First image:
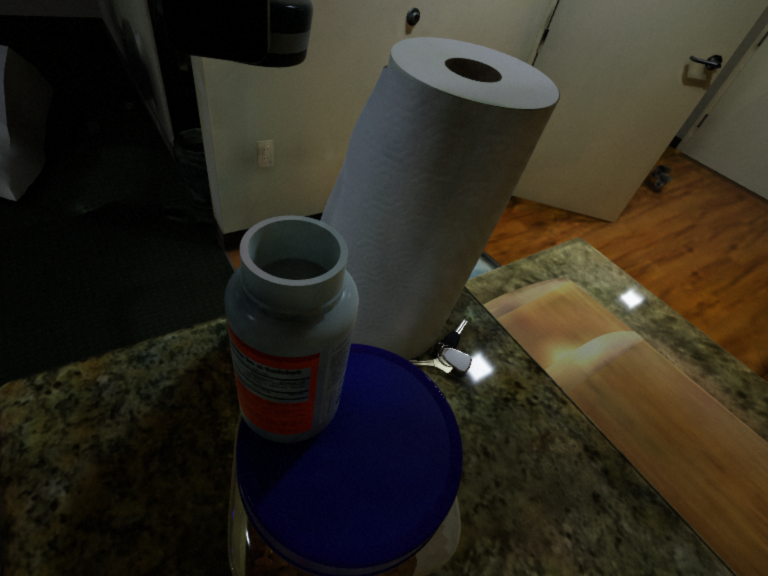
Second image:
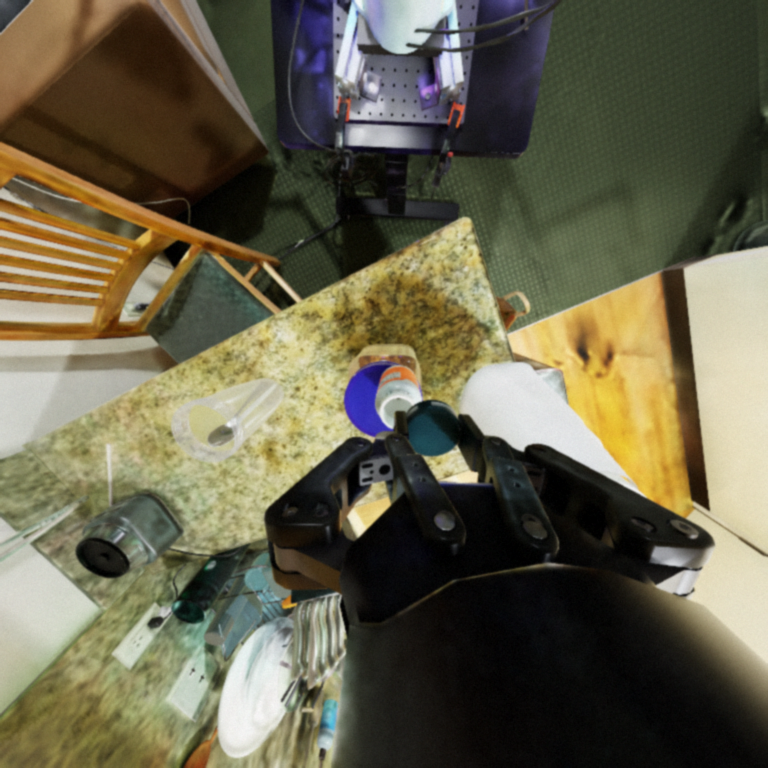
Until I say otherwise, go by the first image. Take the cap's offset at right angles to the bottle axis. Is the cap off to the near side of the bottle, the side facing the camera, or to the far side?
far
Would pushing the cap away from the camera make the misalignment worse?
Yes
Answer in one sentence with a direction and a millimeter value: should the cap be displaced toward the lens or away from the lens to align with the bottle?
It should be displaced 23.2 mm toward the lens.
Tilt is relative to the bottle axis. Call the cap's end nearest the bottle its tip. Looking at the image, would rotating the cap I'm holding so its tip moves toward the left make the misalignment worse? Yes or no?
Yes
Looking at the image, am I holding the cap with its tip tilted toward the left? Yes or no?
Yes
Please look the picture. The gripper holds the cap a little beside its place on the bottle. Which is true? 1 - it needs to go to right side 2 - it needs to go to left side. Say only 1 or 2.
1
